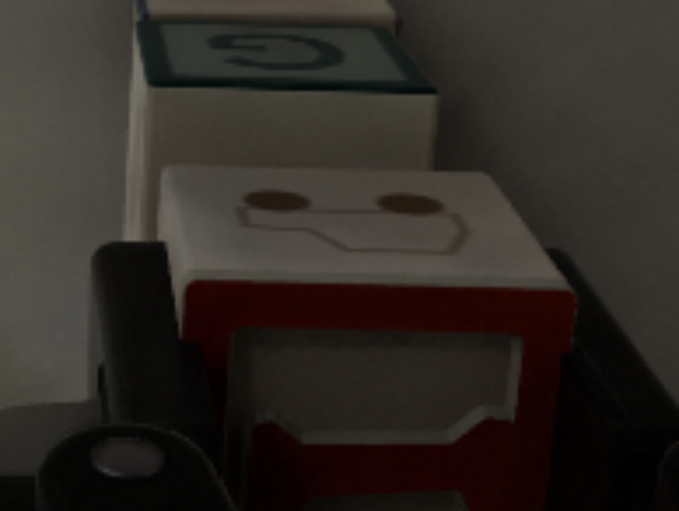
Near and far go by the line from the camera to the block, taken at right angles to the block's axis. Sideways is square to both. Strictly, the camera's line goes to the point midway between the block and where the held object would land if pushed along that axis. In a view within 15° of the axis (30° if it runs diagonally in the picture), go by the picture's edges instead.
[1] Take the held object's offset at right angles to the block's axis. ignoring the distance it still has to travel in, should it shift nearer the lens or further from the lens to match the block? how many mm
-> nearer the lens, 1.7 mm

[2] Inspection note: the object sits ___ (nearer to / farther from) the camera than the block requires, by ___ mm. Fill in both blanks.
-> Farther from, 1.7 mm
